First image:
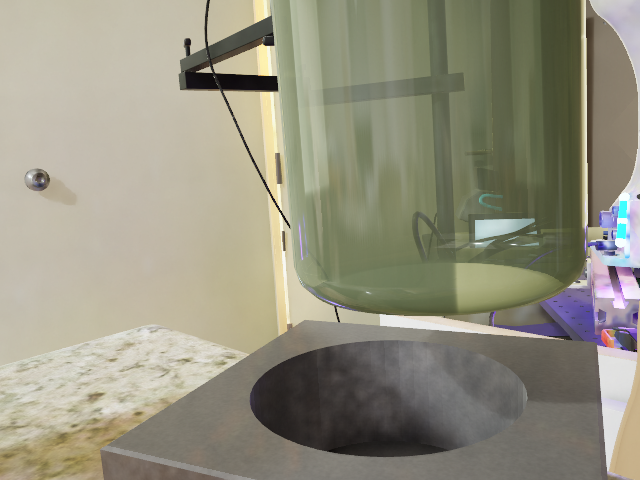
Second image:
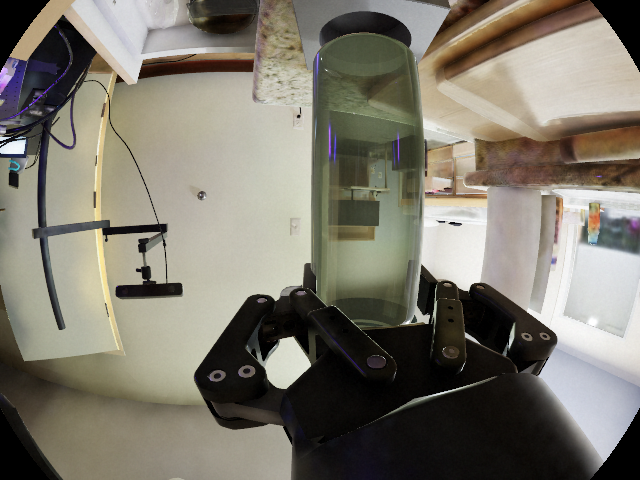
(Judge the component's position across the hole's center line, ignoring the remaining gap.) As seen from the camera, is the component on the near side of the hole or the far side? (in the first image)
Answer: near
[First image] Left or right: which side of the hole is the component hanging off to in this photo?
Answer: right
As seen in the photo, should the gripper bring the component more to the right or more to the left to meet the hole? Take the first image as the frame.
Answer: It should bring it more to the left.
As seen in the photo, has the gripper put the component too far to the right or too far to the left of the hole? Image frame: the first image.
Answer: It has put it too far to the right.
